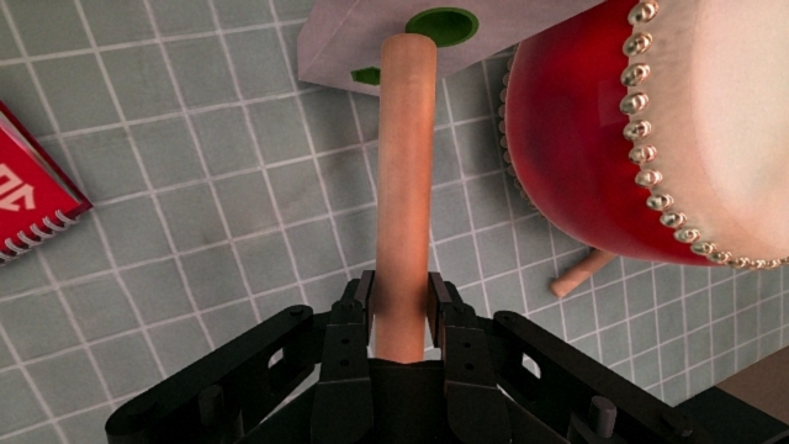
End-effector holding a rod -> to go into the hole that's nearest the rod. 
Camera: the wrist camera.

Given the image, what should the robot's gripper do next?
Tilt the rod's back end 5° closer to the camera, pivoting on its leading end. Shift the rod 0.0143 m right and 0.0026 m farther from the camera. Then guide it straight in.
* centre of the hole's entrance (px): [441, 29]
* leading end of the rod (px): [408, 42]
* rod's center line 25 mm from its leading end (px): [407, 102]
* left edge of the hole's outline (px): [410, 30]
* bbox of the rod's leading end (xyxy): [382, 30, 435, 52]
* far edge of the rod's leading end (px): [410, 52]
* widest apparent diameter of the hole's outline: 62 px
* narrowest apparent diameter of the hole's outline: 33 px
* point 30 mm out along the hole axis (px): [438, 99]
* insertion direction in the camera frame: [0.01, -0.99, -0.13]
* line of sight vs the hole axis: 63°
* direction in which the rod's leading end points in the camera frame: [0.02, -0.98, -0.21]
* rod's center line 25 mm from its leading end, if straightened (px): [407, 101]
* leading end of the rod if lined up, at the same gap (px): [440, 44]
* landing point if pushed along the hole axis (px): [409, 27]
